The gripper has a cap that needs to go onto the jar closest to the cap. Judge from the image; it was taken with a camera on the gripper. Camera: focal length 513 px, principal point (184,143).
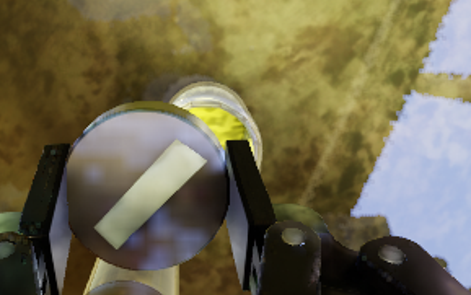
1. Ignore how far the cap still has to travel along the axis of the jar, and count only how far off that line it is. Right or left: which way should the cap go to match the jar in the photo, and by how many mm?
Right, 18 mm
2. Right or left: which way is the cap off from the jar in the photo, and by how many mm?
Left, 18 mm
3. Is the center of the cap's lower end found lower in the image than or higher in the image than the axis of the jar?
higher
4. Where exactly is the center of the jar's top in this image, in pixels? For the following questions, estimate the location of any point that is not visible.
(205,159)
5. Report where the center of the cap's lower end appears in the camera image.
(149,179)
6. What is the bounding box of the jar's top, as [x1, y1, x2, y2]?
[150, 103, 261, 213]
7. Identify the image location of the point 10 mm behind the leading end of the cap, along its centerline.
(147,189)
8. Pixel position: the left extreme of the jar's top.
(148,159)
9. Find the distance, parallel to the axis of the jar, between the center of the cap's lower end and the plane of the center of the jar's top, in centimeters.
Can't tell exactly when looking along the axis: roughly 2.8 to 4.7 cm. A look from the side would settle it.
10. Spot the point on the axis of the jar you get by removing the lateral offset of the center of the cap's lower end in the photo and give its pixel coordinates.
(210,183)
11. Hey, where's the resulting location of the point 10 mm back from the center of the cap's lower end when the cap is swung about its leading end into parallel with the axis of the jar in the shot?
(146,189)
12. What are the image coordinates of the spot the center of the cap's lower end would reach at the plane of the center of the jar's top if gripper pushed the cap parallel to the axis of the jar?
(155,156)
